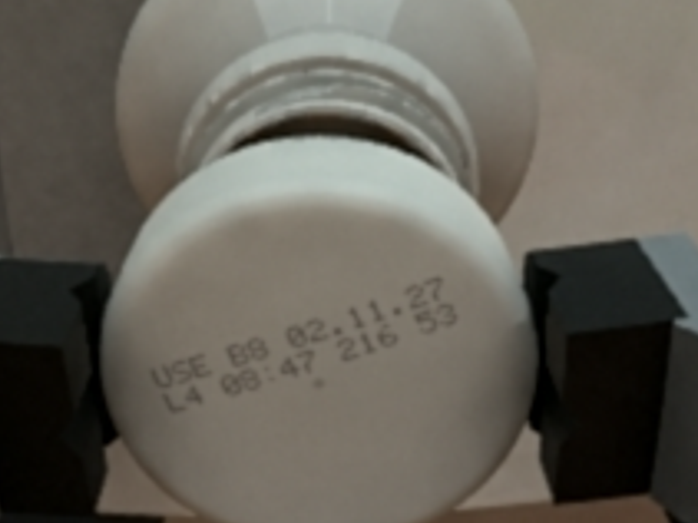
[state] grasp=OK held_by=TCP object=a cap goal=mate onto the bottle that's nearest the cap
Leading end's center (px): (319,323)
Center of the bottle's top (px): (326,233)
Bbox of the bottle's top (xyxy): [186, 103, 466, 349]
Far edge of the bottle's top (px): (324,349)
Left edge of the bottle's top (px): (185,229)
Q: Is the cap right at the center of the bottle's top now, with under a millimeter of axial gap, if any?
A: No
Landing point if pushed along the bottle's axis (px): (321,220)
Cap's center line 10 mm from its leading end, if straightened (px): (318,382)
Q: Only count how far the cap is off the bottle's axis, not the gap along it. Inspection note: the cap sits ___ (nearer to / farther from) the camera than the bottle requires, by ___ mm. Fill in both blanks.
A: Nearer to, 2 mm
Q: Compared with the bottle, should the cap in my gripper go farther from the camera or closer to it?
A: It should go farther from the camera.
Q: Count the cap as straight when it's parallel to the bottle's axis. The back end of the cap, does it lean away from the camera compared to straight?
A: No
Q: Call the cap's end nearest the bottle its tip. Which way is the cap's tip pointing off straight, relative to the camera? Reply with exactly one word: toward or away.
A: away
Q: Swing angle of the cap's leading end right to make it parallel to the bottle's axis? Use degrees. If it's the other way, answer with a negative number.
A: 0
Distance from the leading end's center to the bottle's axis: 2 mm
